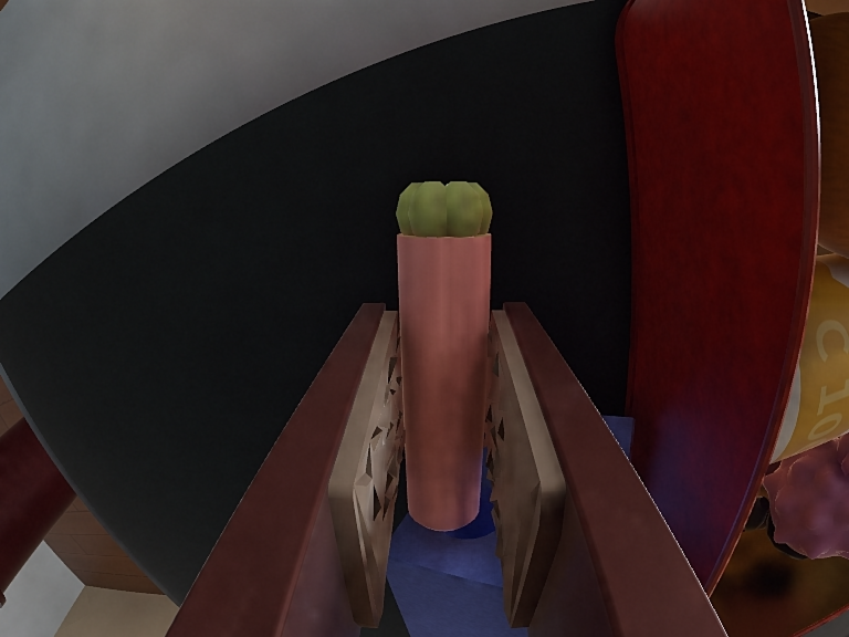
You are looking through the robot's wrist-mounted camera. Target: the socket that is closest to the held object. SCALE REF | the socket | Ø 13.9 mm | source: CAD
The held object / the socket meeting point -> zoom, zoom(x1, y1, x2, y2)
zoom(270, 200, 680, 610)
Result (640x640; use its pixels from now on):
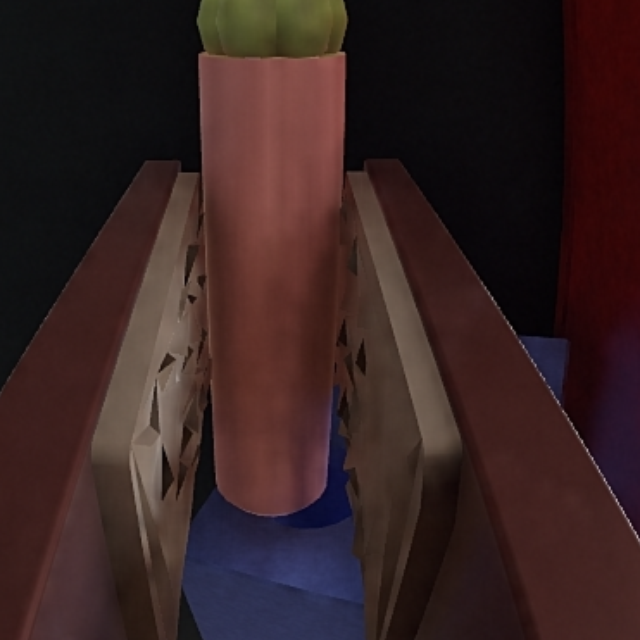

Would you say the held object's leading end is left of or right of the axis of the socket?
Left

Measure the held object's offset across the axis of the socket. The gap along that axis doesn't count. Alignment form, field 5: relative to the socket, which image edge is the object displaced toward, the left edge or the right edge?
Left edge

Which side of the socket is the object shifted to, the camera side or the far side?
The camera side, 2.0 mm.

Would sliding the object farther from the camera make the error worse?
No

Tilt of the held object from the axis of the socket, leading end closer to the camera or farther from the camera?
Closer

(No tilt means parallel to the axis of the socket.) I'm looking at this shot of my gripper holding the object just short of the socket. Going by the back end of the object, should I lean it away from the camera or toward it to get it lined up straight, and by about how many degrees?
Toward the camera, 6°
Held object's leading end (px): [271, 487]
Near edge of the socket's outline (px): [321, 528]
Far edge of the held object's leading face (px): [266, 455]
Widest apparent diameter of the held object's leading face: 110 px
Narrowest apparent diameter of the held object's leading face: 69 px
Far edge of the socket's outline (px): [304, 445]
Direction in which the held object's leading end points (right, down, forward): [0.01, 0.96, 0.26]
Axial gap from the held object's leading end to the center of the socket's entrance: 2.7 mm
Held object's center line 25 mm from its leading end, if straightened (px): [237, 307]
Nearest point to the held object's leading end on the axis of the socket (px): [310, 469]
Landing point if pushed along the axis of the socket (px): [274, 502]
